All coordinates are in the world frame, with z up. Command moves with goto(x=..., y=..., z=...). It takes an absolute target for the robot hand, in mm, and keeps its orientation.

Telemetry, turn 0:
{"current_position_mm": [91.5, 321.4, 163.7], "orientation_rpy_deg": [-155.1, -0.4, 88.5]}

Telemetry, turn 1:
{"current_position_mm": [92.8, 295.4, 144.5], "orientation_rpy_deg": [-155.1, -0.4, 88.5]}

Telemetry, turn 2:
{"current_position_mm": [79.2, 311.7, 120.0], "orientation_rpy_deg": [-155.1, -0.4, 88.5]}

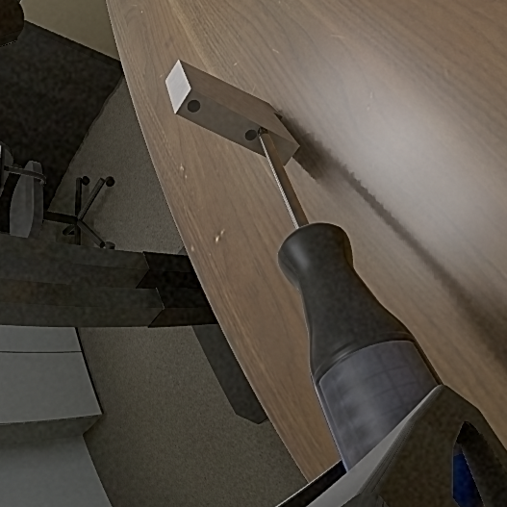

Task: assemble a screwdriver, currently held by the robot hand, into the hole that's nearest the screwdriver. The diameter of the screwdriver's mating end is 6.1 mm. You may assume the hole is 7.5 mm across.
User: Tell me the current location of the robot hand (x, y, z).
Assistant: [79.2, 311.7, 120.0]
